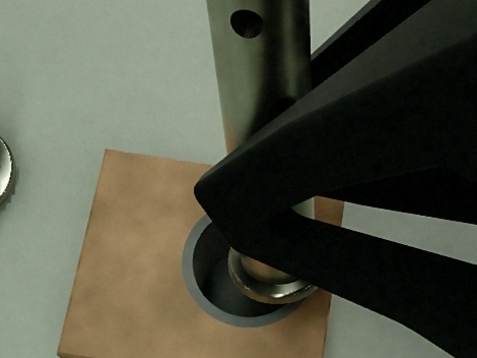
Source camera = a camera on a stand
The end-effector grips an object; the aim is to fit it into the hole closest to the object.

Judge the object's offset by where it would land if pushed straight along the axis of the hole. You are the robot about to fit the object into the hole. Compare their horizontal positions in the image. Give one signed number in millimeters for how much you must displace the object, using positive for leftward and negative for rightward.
+5.5 mm
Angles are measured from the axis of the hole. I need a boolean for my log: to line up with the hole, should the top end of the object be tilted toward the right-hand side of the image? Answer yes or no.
yes
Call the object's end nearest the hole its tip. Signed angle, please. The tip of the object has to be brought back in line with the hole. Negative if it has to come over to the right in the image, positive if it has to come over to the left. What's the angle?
4.8°
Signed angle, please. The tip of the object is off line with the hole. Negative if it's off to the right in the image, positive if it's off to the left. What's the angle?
-4.8°
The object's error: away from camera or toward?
Toward the camera.
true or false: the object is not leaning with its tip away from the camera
true
